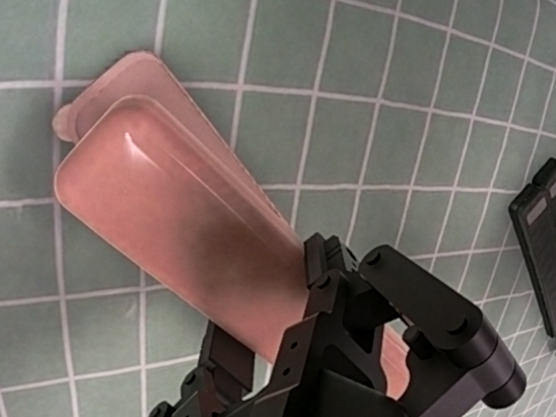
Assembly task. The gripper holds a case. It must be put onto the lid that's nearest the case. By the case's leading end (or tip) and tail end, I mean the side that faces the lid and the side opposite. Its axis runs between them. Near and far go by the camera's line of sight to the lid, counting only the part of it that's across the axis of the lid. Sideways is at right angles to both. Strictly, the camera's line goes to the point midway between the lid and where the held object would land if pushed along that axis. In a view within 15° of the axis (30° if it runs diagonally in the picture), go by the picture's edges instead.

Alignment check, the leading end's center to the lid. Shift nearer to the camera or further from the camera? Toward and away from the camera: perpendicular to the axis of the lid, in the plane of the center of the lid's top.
Nearer

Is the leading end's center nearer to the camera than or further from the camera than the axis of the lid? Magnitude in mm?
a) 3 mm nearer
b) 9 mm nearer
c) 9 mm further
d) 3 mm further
d

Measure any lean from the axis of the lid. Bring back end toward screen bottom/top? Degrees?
Toward screen top, 21°

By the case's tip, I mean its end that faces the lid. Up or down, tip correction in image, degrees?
Down 21°

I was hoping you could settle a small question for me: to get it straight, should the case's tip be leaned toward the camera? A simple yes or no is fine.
Yes

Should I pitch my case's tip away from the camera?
No.

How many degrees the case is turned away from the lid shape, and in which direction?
8° counterclockwise

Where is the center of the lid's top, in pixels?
(232, 234)

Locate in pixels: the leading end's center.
(276, 285)

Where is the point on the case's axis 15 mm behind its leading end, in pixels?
(279, 308)

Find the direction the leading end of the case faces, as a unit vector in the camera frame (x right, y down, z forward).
[-0.12, -0.63, 0.77]

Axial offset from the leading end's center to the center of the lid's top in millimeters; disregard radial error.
45 mm

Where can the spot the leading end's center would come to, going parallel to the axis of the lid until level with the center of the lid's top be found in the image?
(232, 241)
